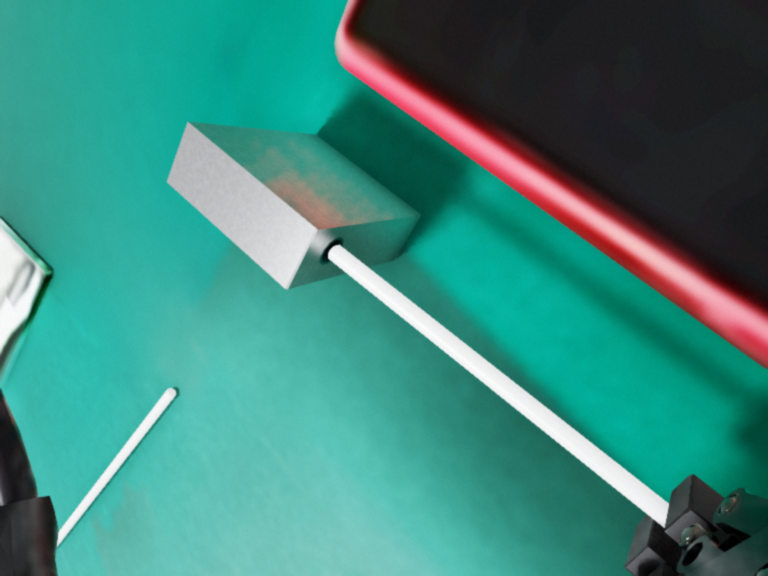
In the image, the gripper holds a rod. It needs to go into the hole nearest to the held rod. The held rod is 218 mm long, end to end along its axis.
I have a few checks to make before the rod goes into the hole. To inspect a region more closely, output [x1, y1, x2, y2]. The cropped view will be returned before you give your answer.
[290, 210, 400, 320]
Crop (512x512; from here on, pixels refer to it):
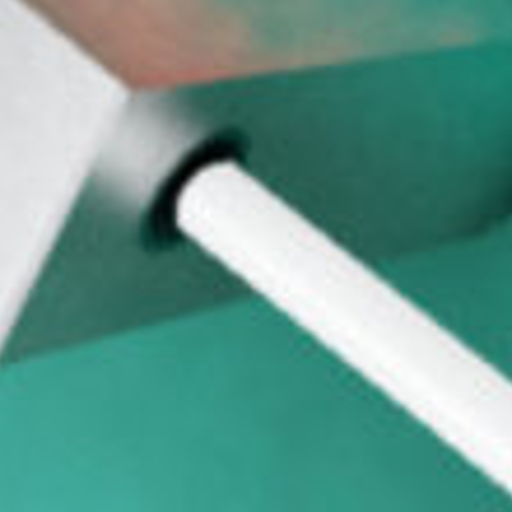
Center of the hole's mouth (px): (194, 191)
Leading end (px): (198, 189)
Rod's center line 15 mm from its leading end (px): (395, 346)
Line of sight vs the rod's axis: 67 deg
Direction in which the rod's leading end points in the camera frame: [-0.75, -0.59, 0.29]
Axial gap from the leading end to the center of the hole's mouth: 1.3 mm
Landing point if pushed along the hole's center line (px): (182, 176)
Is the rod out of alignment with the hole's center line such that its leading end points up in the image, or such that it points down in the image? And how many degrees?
Down, 1 deg
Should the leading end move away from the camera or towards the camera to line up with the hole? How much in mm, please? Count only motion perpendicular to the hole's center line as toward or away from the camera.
Away, 2.5 mm
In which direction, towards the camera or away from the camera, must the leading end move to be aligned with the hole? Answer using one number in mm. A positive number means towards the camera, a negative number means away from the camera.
-2.5
